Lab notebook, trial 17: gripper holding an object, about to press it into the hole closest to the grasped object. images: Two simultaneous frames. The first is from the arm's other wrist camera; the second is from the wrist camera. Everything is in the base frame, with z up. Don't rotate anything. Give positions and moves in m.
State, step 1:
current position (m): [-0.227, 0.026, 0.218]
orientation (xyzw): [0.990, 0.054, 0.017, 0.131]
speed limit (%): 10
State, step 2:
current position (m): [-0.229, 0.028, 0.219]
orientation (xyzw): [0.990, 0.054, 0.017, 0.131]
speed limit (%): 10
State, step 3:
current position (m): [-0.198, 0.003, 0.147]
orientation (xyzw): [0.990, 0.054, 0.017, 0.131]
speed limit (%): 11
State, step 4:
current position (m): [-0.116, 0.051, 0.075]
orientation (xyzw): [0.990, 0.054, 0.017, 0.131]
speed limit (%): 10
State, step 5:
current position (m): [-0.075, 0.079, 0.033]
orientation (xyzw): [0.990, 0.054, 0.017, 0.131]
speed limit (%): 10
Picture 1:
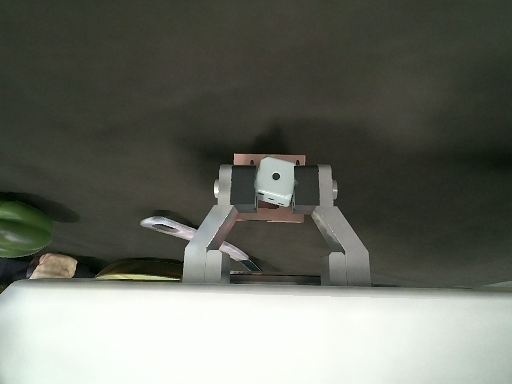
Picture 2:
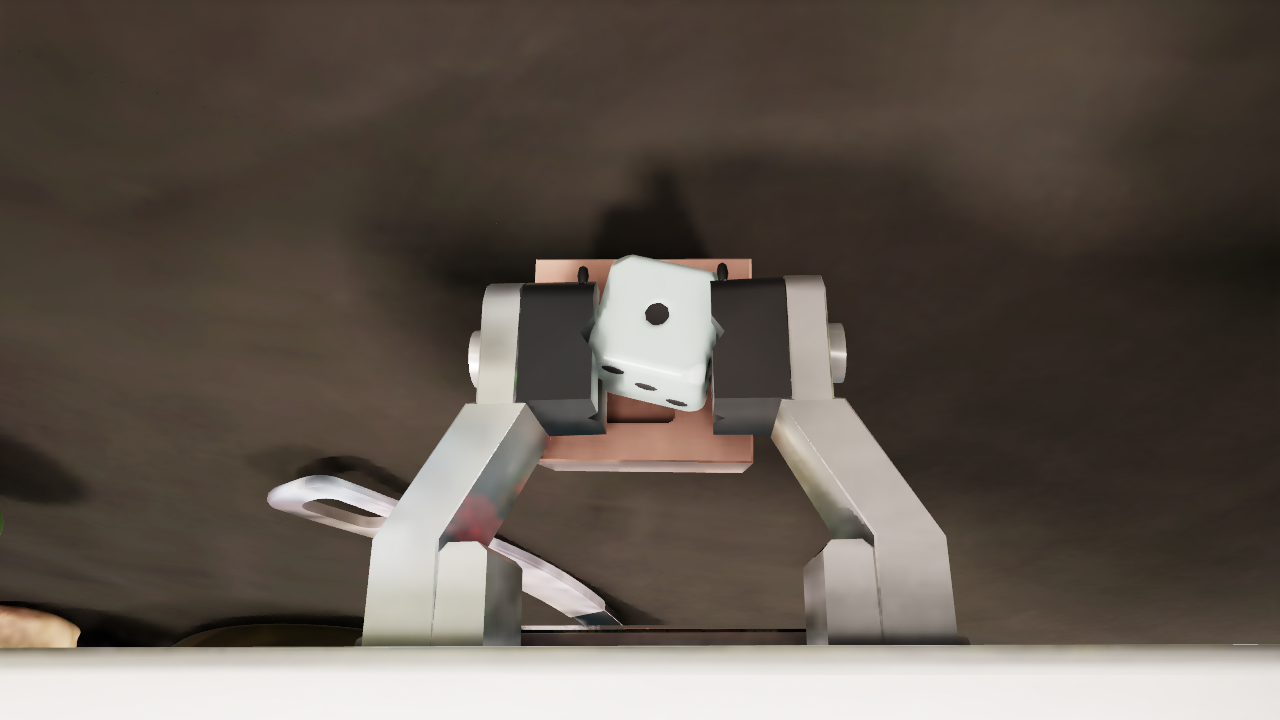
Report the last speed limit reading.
10%

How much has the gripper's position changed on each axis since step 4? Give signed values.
[0.041, 0.028, -0.042]
